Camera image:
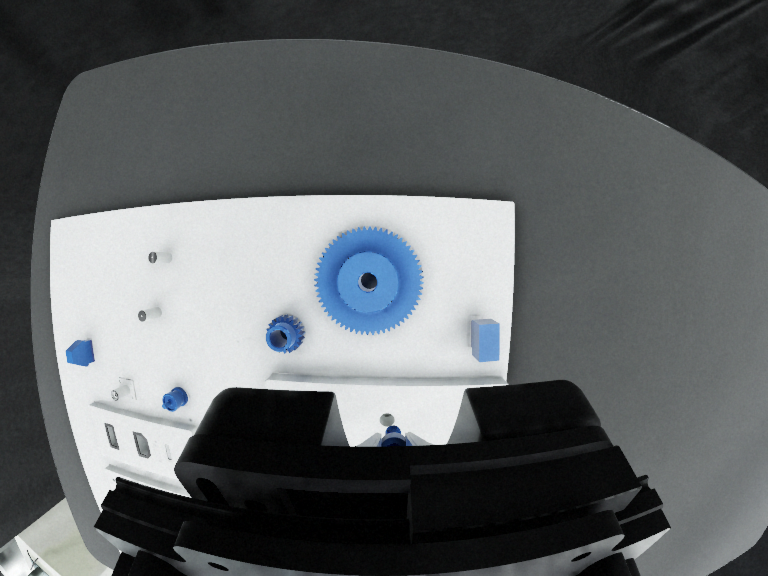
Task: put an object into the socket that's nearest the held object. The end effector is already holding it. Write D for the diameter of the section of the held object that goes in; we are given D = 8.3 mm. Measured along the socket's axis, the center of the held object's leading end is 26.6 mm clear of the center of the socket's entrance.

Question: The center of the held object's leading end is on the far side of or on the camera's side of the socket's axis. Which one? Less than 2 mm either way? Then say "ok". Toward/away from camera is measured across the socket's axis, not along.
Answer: camera's side

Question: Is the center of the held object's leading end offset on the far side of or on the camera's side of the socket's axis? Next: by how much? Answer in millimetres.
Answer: 5.5 mm to the camera's side

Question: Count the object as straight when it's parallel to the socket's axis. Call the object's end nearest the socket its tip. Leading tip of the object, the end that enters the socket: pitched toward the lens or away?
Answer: Away

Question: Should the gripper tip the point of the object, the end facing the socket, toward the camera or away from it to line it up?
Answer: Toward the camera

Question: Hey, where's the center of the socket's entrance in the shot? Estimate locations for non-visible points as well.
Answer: [387, 420]

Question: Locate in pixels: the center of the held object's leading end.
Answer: [393, 432]

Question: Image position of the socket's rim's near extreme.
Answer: [386, 413]

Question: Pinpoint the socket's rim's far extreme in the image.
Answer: [387, 426]

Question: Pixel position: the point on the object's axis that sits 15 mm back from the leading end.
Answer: [393, 441]

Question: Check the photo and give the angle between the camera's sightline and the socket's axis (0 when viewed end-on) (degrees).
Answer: 25.9

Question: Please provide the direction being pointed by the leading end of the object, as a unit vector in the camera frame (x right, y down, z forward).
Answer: [0.01, 0.12, 0.99]

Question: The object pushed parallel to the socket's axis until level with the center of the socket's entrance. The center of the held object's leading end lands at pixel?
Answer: [392, 411]

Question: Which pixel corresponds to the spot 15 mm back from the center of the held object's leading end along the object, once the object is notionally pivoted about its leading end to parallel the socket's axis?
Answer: [393, 446]

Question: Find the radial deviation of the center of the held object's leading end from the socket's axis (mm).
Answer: 6.3
